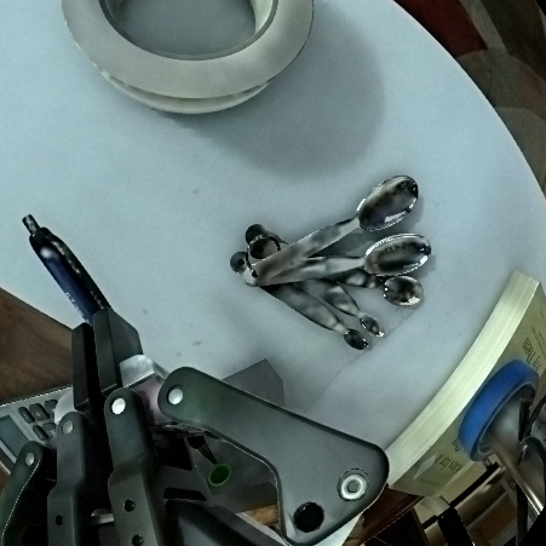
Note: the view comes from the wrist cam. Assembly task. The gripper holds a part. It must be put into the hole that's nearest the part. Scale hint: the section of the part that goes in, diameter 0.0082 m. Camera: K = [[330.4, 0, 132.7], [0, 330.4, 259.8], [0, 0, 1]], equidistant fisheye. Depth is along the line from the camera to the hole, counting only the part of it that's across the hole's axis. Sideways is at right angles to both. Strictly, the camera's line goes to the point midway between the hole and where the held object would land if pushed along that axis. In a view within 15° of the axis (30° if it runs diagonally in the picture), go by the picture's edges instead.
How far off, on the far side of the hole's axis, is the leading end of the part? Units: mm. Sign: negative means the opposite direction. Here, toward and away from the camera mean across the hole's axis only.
+7.5
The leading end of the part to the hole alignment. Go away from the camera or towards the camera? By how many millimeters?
towards, 7.5 mm
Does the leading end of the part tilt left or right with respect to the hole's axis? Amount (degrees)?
left, 6°
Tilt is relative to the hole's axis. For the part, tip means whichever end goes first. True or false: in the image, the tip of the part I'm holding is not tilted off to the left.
False
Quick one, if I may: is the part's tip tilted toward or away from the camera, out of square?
Toward
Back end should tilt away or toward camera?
toward
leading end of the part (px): [215, 463]
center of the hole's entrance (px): [219, 474]
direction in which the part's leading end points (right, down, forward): [0.58, 0.81, 0.05]
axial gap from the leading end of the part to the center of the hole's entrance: 0.1 mm
